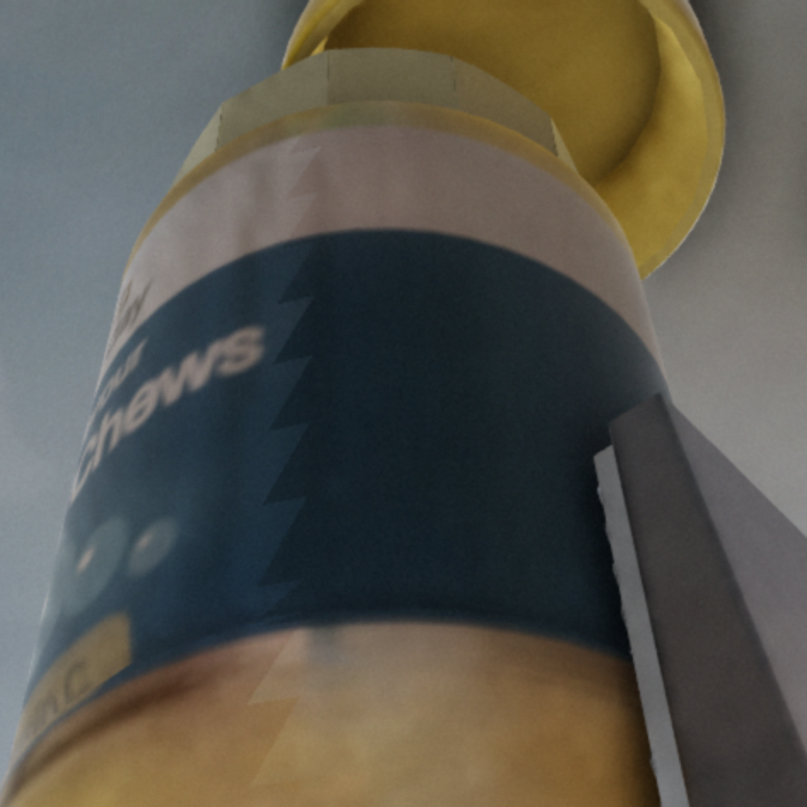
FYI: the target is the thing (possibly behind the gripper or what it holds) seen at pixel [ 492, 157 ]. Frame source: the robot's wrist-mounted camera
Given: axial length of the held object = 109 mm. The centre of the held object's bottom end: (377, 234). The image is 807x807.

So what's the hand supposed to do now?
Swing the held object's back end 3° to the left, pivoting on its leading end. Move the held object 15 mm to the right and 4 mm nearer to the camera. Then push it straight in.
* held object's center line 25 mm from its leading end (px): (379, 356)
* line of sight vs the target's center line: 32°
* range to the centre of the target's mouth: 19.0 cm
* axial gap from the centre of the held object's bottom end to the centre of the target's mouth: 13 mm
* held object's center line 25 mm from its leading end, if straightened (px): (368, 359)
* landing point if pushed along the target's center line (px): (380, 180)
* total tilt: 3°
